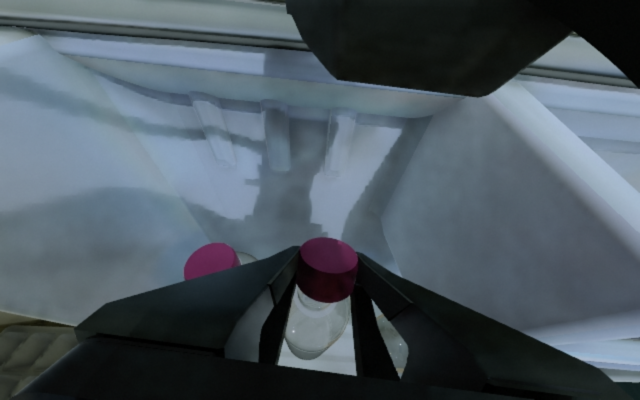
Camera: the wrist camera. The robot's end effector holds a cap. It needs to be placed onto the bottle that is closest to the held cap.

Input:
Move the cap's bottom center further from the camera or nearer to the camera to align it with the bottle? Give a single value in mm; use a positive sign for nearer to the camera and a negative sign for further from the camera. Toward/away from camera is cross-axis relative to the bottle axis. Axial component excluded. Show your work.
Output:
Bottom at (324, 278), bottle at (316, 286)
Gap along the axis ≈ 28.1 mm
Pushed straight on, it lands at (320, 294)
Its miss has a component of 7.4 px nearer to the camera
Scale that way ≈ 1.64 px/mm
Offset = 7.4 / 1.64 = 4.5 mm
Answer: -4.5

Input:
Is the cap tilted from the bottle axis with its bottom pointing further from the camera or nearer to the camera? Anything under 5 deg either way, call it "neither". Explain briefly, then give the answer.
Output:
If it were straight, the cap would be seen about 21° from end-on
It's seen about 48° from end-on
Its back end leans 48 - 21 = 27° further from the camera, so its bottom points nearer to the camera
Answer: Nearer
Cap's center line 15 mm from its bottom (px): (328, 254)
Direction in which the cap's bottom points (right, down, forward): [-0.13, 0.93, 0.34]
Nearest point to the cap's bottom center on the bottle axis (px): (320, 268)
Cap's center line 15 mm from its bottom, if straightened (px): (327, 266)
